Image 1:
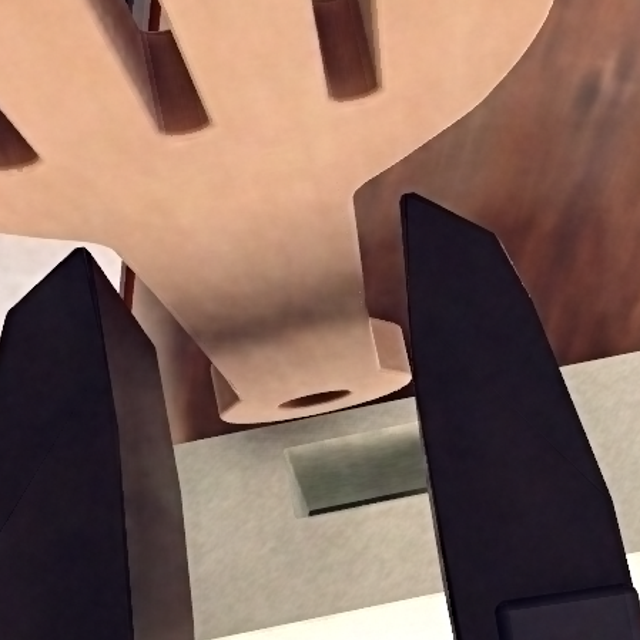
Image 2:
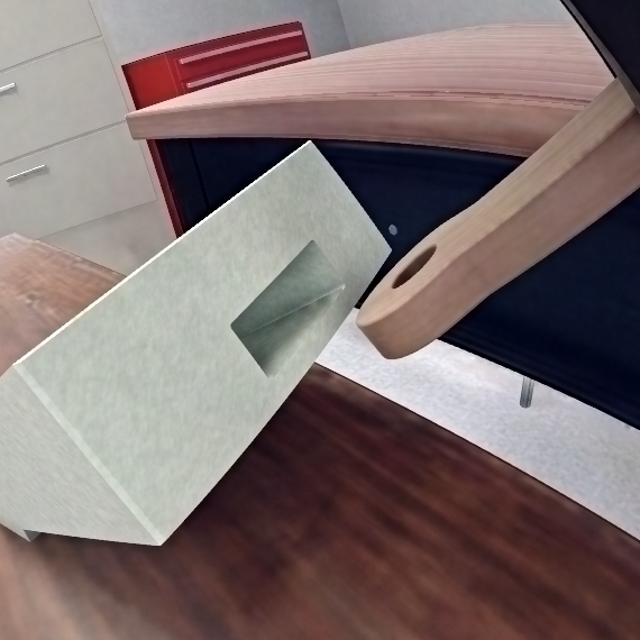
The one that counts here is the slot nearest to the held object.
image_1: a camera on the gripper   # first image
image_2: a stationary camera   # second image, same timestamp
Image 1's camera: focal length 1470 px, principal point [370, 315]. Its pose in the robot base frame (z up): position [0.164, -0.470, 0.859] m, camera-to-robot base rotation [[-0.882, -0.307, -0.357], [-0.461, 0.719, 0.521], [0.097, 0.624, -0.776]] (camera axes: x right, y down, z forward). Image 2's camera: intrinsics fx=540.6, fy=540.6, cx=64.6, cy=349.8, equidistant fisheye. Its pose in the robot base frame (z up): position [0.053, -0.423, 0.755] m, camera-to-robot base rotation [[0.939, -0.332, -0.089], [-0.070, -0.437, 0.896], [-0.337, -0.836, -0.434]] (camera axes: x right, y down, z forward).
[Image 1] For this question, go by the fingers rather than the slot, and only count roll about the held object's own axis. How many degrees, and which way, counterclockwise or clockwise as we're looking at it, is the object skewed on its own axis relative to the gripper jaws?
4 degrees counterclockwise

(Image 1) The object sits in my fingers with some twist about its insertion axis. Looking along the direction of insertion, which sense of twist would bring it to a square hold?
Clockwise

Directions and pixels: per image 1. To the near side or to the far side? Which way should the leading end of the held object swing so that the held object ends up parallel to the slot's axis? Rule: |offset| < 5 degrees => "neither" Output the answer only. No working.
near side

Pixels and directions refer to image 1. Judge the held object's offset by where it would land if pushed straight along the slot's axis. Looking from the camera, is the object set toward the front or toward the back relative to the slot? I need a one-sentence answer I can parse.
It is set toward the back.

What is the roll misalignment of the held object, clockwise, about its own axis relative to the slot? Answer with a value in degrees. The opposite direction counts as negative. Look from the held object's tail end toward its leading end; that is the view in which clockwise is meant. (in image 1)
-1
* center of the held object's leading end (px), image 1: [318, 388]
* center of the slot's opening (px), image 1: [389, 463]
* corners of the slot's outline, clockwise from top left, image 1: [282, 448], [481, 408], [497, 478], [294, 519]
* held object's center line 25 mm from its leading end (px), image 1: [303, 356]
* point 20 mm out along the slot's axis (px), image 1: [383, 423]
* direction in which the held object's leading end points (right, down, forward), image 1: [0.03, 0.20, 0.98]
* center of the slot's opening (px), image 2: [295, 303]
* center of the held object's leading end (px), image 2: [374, 321]
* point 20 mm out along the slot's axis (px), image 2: [390, 252]
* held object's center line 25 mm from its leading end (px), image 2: [488, 241]
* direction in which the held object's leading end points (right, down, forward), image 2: [-0.25, 0.39, 0.89]
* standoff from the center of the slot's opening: 5.6 mm
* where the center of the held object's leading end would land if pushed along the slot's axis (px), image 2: [350, 331]
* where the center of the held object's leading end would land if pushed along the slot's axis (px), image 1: [321, 400]

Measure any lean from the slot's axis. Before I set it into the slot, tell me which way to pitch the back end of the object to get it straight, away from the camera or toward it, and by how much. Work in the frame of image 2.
Away from the camera by 2°

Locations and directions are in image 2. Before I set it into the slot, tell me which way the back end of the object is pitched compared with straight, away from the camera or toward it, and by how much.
Toward the camera by 2°
